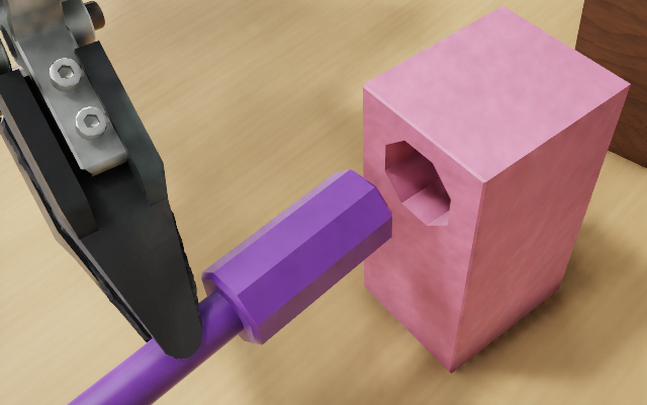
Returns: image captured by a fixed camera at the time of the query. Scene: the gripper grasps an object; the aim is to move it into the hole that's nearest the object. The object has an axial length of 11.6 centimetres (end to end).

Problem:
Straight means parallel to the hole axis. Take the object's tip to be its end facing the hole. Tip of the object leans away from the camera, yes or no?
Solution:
Yes

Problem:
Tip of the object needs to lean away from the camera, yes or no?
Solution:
No

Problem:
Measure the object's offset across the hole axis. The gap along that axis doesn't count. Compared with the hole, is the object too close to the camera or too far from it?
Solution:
Too far

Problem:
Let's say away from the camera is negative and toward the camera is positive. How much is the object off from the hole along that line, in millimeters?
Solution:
-1.5 mm

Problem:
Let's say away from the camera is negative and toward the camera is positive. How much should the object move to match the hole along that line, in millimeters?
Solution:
+1.5 mm

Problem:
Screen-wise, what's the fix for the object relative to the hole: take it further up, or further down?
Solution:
Take it further down on the screen.

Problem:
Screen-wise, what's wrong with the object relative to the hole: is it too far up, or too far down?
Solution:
It's too far up on the screen.

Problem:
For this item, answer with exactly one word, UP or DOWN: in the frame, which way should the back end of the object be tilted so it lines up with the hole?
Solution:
UP
